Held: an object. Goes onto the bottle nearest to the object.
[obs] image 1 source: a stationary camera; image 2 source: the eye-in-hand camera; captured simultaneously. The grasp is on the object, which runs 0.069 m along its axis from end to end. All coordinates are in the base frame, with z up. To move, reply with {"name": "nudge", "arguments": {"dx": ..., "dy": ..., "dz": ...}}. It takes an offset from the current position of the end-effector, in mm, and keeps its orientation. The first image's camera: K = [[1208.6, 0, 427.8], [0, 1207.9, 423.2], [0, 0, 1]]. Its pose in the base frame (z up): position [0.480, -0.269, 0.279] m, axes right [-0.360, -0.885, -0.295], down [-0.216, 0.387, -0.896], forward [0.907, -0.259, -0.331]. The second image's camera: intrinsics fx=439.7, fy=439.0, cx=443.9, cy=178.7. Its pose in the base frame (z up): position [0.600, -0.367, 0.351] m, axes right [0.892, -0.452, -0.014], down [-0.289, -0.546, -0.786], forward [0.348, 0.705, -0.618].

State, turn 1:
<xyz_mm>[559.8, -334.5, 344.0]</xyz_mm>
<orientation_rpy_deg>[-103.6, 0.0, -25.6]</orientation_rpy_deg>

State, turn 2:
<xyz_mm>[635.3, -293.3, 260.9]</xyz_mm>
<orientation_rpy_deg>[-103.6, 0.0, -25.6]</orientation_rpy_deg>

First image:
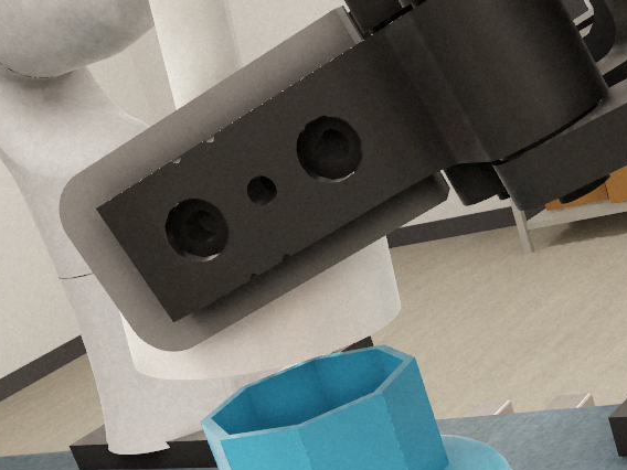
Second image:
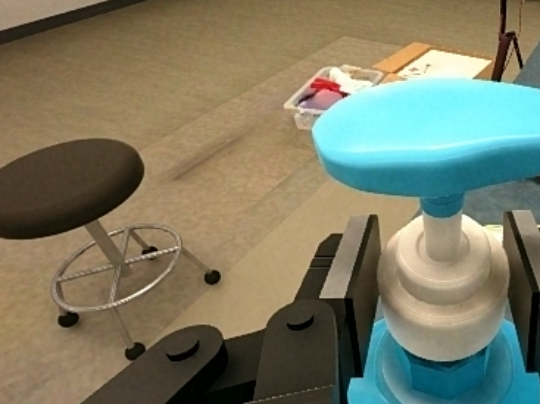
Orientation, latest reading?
[-103.6, 0.0, -25.6]
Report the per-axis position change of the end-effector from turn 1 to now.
[75.5, 41.2, -83.1]
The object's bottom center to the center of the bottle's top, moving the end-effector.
{"name": "nudge", "arguments": {"dx": -1.2, "dy": -1.9, "dz": -9.0}}
